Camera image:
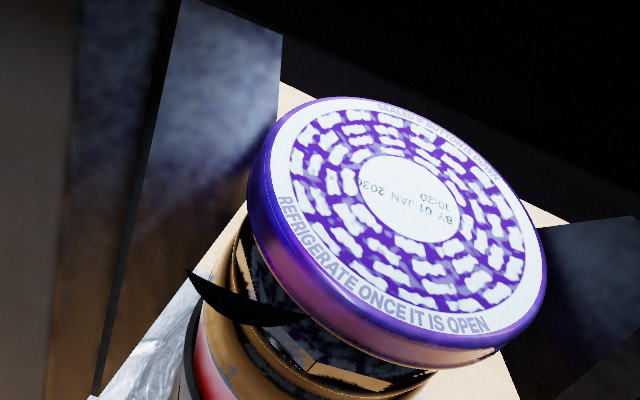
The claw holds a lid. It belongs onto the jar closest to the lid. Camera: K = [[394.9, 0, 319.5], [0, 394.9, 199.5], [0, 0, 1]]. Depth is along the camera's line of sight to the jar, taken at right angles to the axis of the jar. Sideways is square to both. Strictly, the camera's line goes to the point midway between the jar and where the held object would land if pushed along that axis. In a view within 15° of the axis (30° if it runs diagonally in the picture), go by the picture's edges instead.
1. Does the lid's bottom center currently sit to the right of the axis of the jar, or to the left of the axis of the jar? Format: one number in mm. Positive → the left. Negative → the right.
-1

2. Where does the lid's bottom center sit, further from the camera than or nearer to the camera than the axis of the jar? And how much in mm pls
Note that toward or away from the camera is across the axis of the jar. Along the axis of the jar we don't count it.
further, 4 mm

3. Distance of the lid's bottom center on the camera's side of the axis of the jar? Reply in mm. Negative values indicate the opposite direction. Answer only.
-4

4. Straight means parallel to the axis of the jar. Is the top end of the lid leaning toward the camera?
No

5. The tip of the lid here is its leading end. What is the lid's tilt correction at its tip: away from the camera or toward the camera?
The tip needs 4° away from the camera.

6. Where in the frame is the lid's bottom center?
(392, 218)

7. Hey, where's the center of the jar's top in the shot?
(367, 247)

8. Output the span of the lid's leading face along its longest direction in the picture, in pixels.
311 px

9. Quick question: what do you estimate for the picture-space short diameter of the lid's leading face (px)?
207 px

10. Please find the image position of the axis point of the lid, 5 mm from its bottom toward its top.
(402, 204)

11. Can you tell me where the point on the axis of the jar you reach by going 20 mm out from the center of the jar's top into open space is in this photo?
(405, 196)

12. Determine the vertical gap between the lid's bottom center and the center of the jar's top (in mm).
9 mm

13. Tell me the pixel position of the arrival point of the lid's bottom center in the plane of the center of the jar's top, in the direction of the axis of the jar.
(376, 240)
